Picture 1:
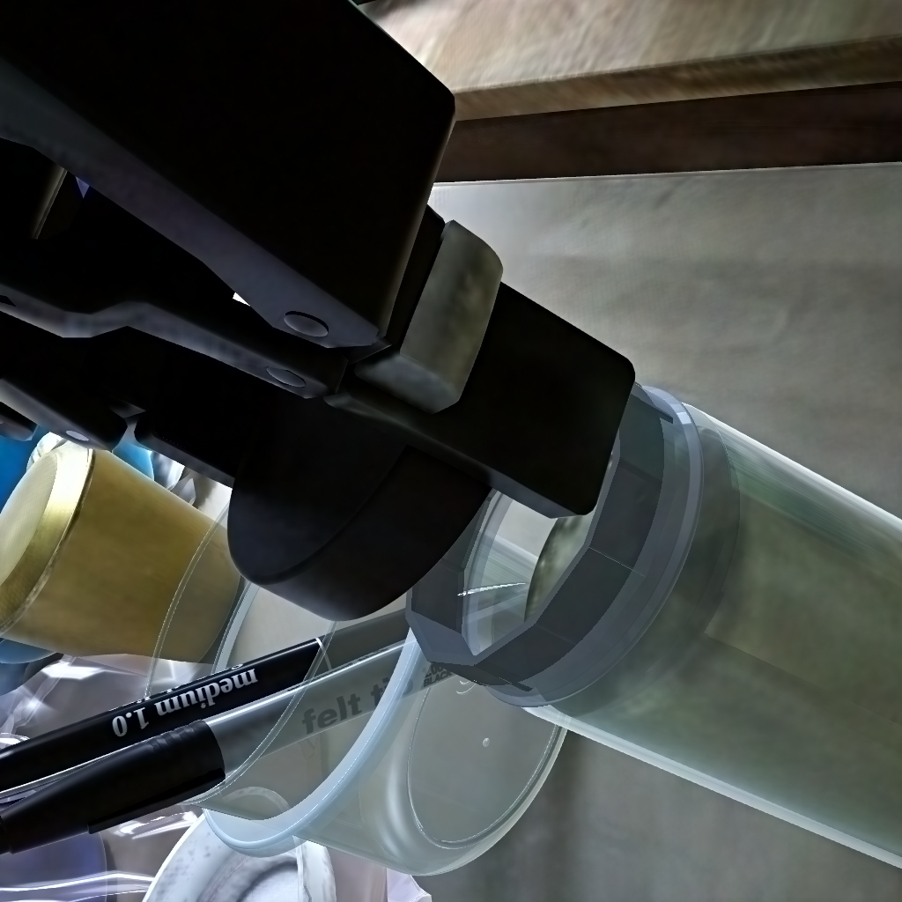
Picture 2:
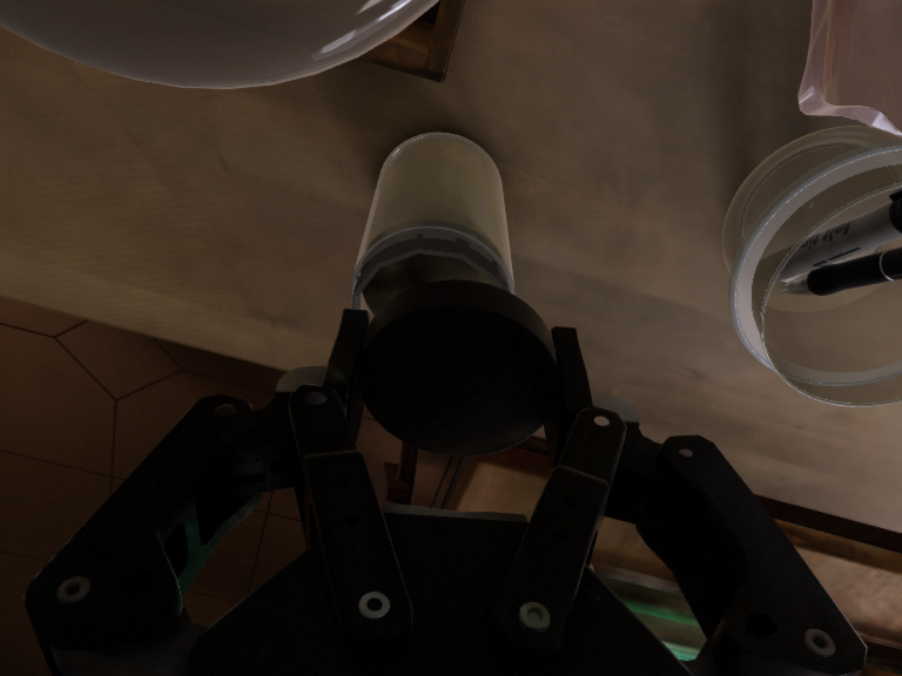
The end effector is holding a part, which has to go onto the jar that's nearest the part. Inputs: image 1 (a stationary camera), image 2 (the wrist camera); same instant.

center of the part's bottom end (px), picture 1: x=414, y=452
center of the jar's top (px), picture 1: x=506, y=505
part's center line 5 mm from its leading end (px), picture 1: x=384, y=435
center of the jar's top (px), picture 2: x=430, y=322
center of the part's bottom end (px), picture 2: x=459, y=358
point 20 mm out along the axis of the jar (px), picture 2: x=426, y=363
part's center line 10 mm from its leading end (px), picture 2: x=458, y=381
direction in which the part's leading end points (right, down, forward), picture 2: [0.03, -0.59, 0.80]
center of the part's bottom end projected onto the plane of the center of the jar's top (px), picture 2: x=460, y=334
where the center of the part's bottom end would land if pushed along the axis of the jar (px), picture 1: x=479, y=486
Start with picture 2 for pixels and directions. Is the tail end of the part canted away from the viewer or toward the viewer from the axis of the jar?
away
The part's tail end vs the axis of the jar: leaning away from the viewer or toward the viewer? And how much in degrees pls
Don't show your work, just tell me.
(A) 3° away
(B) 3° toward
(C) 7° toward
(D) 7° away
A
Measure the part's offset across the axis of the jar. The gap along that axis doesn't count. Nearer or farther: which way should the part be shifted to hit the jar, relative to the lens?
Nearer
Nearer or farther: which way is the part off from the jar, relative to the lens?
Farther
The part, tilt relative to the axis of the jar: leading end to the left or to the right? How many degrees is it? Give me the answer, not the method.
0°
